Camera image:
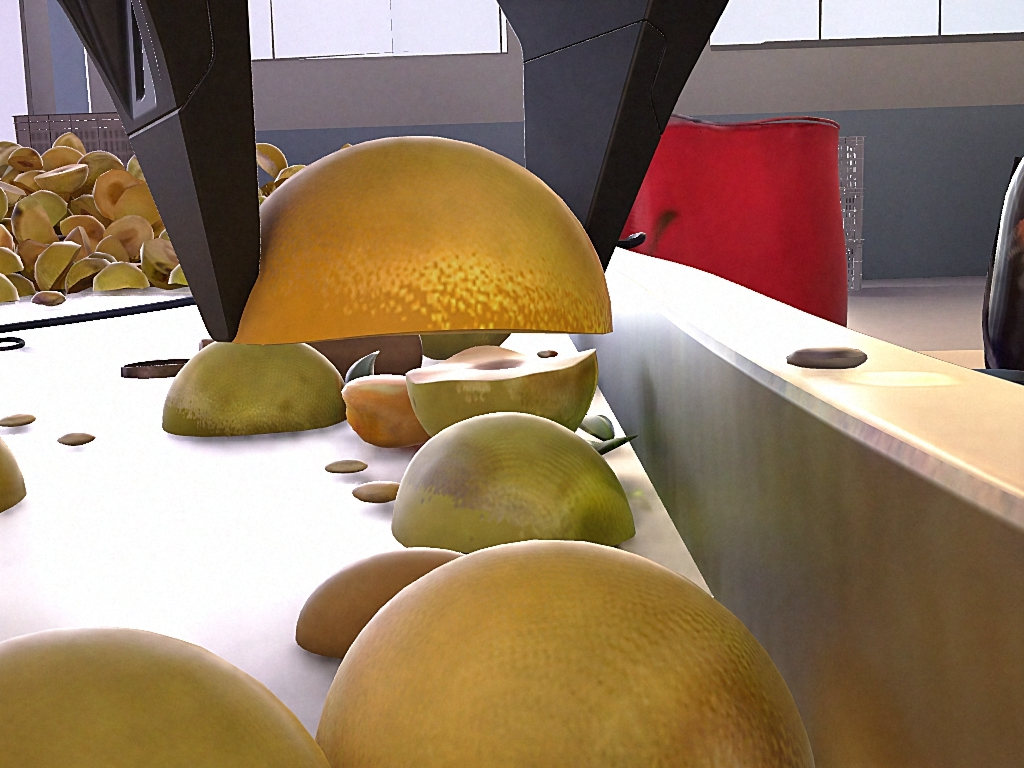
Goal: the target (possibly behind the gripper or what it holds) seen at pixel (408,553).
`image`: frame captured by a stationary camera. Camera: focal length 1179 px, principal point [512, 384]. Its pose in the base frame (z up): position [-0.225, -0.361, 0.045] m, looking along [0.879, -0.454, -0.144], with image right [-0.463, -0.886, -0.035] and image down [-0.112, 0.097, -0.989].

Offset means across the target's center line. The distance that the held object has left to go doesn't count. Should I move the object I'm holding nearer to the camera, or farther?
I should move it nearer.

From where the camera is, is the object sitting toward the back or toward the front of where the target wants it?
back

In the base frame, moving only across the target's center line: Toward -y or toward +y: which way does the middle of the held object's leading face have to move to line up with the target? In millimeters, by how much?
+y, 4 mm

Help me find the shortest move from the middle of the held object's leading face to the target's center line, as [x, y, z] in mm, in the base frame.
[-1.6, 4.0, 0.0]

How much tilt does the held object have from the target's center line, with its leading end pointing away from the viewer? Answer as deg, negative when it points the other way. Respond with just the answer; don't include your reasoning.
-4

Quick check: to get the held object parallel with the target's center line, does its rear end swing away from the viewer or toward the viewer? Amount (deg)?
Toward, 4 degrees

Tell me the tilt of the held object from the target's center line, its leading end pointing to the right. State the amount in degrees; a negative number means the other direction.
-2

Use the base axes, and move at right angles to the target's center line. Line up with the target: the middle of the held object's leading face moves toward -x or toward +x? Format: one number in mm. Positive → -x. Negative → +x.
2

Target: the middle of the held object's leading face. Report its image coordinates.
[416, 338]

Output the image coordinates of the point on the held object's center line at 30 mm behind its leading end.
[414, 157]

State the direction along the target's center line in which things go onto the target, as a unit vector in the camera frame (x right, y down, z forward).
[0.03, 0.99, 0.14]

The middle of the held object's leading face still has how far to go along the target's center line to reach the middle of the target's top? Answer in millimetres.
36 mm

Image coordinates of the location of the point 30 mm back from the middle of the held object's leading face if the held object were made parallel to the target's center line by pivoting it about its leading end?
[408, 156]

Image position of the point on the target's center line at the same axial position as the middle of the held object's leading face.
[398, 340]

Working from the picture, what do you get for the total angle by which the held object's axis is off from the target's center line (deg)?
4 degrees
